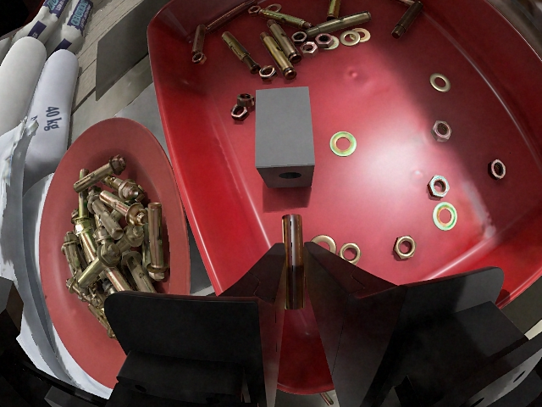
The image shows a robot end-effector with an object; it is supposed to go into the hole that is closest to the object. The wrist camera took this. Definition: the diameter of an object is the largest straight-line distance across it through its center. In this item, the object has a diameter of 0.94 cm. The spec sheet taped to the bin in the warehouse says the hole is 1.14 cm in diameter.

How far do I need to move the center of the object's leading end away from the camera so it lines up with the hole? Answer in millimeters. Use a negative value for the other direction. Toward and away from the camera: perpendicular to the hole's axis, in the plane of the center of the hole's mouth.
2.1

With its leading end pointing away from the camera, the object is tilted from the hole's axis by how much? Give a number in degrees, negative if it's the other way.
7

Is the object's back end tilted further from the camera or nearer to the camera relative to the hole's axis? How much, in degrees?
Nearer, 7°
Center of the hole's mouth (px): [290, 175]
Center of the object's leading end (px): [291, 216]
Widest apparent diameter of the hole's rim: 23 px
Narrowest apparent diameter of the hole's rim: 6 px
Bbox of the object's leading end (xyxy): [281, 213, 301, 218]
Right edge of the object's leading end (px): [301, 215]
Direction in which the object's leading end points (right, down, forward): [-0.02, -0.96, 0.28]

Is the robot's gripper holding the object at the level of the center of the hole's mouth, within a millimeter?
No
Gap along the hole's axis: 20.3 mm
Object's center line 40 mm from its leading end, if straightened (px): [293, 301]
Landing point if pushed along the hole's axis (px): [290, 174]
